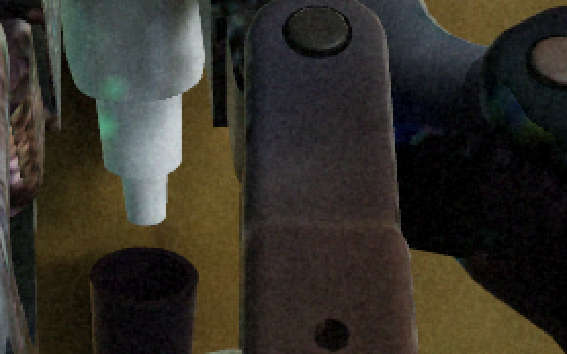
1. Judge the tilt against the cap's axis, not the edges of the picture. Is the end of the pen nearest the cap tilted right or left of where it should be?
right

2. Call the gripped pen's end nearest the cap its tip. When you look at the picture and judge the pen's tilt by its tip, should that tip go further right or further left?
The tip should go further left.
